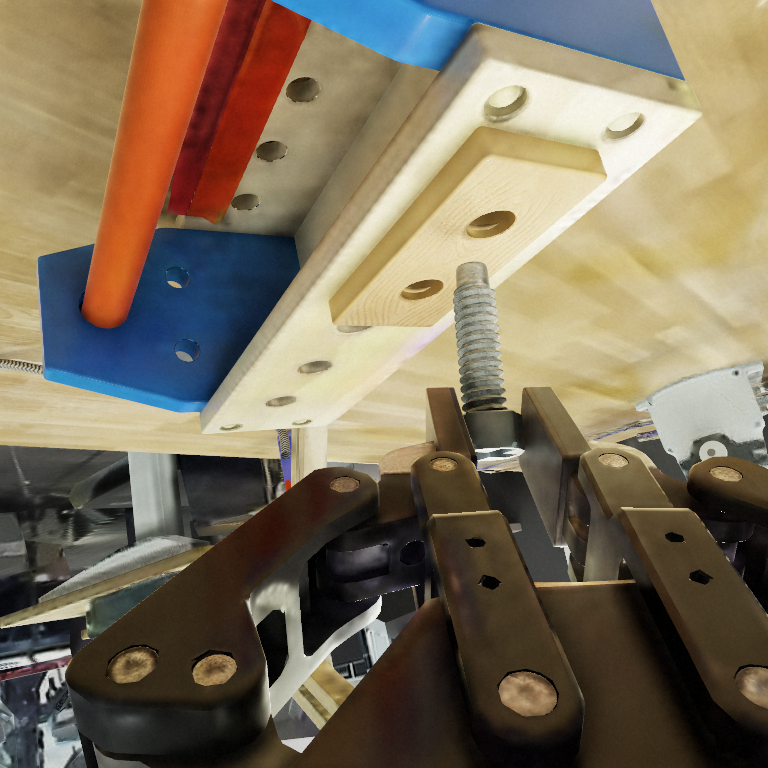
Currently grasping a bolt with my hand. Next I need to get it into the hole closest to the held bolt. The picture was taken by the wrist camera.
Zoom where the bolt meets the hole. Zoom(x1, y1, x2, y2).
zoom(330, 130, 630, 430)
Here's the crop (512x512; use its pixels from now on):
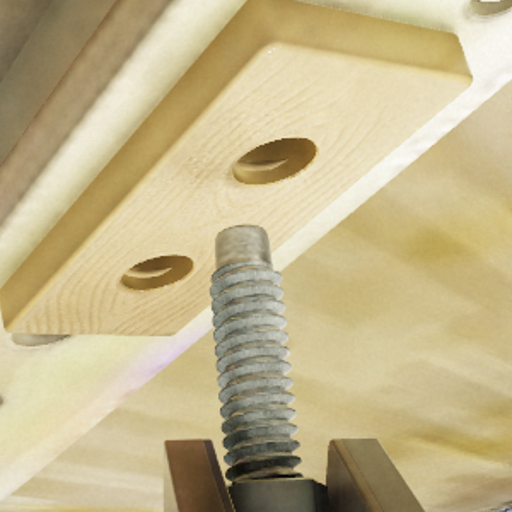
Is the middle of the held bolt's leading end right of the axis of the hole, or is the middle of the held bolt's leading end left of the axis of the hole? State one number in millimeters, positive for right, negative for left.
-8.1
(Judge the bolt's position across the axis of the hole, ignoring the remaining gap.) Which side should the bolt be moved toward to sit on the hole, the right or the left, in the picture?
right
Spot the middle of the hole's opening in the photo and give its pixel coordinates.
[275, 163]
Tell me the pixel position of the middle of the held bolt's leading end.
[241, 234]
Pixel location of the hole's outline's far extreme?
[279, 182]
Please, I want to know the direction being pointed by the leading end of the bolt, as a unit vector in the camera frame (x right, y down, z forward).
[-0.05, -0.96, 0.28]
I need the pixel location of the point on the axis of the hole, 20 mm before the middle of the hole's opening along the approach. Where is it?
[308, 275]
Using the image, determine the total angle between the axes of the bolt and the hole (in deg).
9
